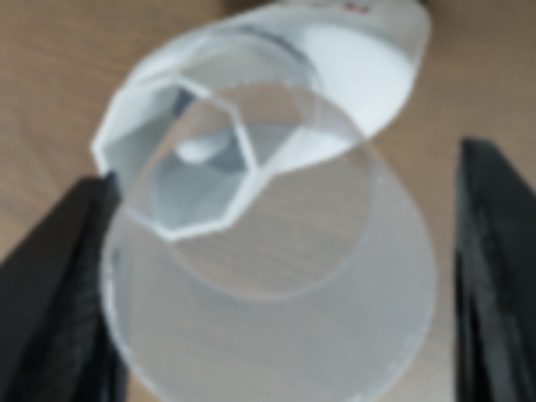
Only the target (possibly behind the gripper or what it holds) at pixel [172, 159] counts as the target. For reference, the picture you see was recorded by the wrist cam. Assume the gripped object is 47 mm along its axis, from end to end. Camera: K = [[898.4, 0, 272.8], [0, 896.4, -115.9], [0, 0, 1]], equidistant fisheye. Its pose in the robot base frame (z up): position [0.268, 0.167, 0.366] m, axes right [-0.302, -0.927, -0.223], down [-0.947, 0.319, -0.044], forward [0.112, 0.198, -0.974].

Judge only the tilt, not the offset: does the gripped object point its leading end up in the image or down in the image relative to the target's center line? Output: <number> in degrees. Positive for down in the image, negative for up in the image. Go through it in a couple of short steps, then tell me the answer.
Leading end at x=265, y=193
30 mm back along its center line: x=266, y=246
If it were straight, that would be at x=199, y=272
The difference has a component of 28.3 px up in the image
At about 8.61 px/mm, that's 28.3 / 8.61 = 3.3 mm
Its back end leans asin(3.3 / 30) = 6° that way, so its leading end points down in the image
=> +6

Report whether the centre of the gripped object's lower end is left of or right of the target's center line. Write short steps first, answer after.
Leading end at x=265, y=193, target at x=172, y=159
Gap along the axis ≈ 6.1 mm
Pushed straight on, it lands at x=275, y=181
Its miss has a component of 102.5 px right
Scale that way ≈ 6.65 px/mm
Offset = 102.5 / 6.65 = 15.4 mm
=> right

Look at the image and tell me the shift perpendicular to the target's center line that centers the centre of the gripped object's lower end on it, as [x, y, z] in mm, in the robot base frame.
[7.0, 13.9, 0.0]

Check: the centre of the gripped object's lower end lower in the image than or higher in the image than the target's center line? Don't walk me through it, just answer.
lower

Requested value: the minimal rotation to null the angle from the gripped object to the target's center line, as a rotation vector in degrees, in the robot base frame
[-15, -2, 0]

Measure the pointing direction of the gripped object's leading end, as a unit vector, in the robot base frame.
[-0.03, 0.26, -0.97]

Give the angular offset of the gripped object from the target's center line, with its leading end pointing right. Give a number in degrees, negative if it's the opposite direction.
-14

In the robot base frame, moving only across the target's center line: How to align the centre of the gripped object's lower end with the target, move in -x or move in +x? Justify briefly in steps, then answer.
Move right ≈ -15.4 mm, along [-0.31, -0.95, 0.00]
Move down in the image ≈ -2.3 mm, along [-0.95, 0.31, 0.00]
x: -15.4 × -0.31 + -2.3 × -0.95 = 7.0 mm
=> +x
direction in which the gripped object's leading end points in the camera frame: [-0.01, 0.15, 0.99]
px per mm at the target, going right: 6.4
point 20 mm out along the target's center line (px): x=121, y=196
